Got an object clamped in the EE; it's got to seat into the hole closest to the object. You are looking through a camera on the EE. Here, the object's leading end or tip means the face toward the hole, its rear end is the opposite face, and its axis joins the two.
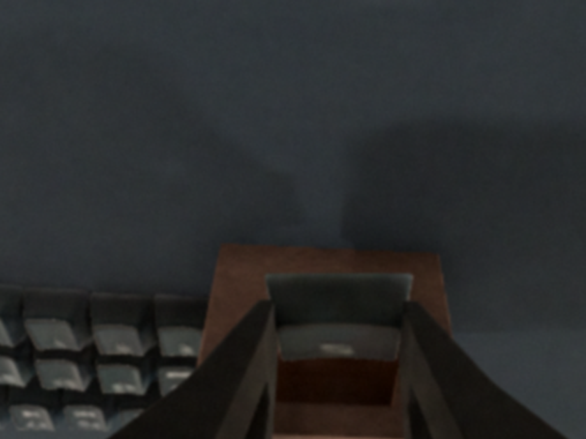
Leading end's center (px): (338, 340)
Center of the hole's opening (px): (334, 376)
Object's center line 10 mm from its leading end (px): (338, 314)
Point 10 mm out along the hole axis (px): (337, 351)
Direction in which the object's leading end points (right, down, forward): [0.01, 0.70, 0.72]
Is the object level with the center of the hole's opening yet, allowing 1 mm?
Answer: No
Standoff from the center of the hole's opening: 13 mm
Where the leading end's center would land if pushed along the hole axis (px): (334, 374)
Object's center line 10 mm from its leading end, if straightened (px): (342, 311)
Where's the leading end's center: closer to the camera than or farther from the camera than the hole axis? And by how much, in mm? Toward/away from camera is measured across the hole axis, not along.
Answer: 0 mm
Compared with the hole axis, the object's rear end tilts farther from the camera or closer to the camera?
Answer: Closer
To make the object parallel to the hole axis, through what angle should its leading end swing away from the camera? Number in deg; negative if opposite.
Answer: -5
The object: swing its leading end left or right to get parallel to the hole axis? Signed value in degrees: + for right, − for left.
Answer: -3
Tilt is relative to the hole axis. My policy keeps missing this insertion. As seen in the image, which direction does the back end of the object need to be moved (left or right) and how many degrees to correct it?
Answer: Right, 3 degrees
